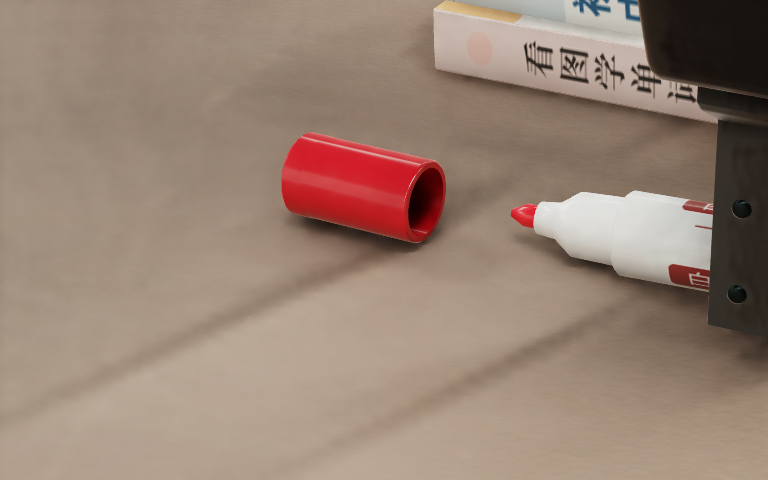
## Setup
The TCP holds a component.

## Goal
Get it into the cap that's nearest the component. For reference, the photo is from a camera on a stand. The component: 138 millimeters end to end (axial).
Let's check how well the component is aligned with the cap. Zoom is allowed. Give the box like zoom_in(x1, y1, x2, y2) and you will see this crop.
zoom_in(350, 40, 690, 380)
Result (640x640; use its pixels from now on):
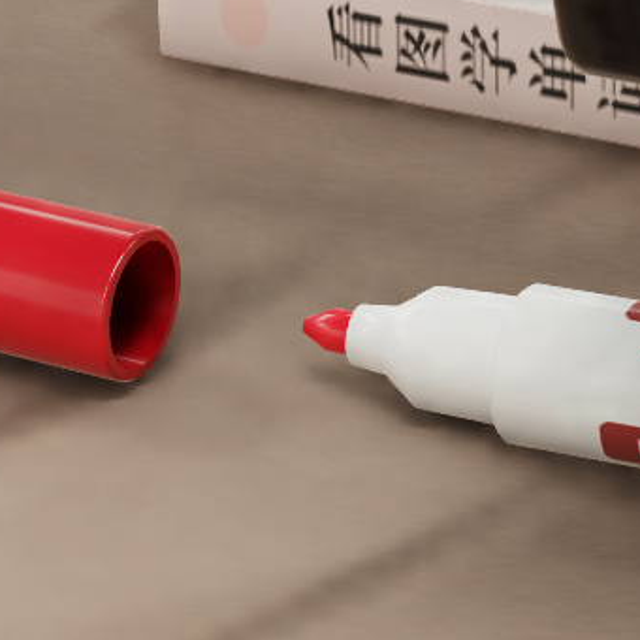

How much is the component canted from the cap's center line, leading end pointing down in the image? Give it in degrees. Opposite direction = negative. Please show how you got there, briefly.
Leading end at (305, 325)
30 mm back along its center line: (574, 372)
If it were straight, that would be at (567, 386)
The difference has a component of 15.5 px up in the image
At about 9.88 px/mm, that's 15.5 / 9.88 = 1.6 mm
Its tail end leans asin(1.6 / 30) = 3° that way, so its leading end points down in the image
Answer: 3

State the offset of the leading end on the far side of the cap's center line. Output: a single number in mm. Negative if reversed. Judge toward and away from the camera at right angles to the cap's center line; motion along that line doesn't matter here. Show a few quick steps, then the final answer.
Leading end at (305, 325), cap at (142, 305)
Gap along the axis ≈ 14.9 mm
Pushed straight in, it lands at (180, 296)
Its miss has a component of 34.9 px farther from the camera
Scale that way ≈ 4.31 px/mm
Offset = 34.9 / 4.31 = 8.1 mm
Answer: 8.1
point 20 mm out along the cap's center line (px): (312, 345)
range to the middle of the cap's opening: 46.4 cm
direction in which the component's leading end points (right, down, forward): [-0.89, -0.16, 0.43]
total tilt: 4°
